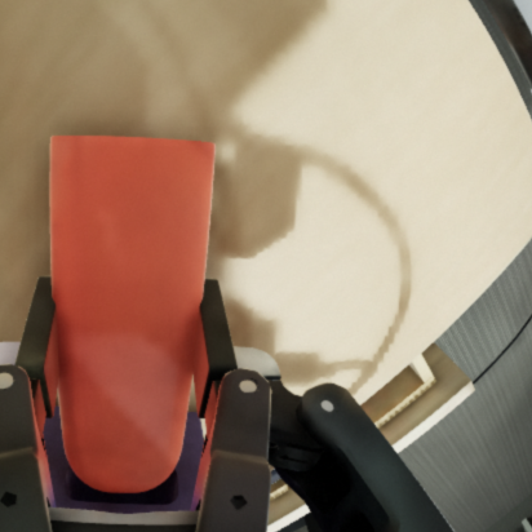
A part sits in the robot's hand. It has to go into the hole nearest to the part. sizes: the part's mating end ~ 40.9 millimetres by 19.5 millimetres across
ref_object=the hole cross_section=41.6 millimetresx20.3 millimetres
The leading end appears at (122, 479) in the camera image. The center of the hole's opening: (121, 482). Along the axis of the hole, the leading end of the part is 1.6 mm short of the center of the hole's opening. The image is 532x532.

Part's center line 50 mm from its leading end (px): (125, 360)
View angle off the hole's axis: 39°
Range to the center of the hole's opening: 16.2 cm
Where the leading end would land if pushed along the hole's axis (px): (122, 482)

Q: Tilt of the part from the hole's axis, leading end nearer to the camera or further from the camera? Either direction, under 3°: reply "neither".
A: Nearer

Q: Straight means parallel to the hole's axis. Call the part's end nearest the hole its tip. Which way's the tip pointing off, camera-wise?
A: Toward the camera.

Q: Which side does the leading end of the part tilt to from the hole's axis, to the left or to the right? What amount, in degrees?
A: 0°
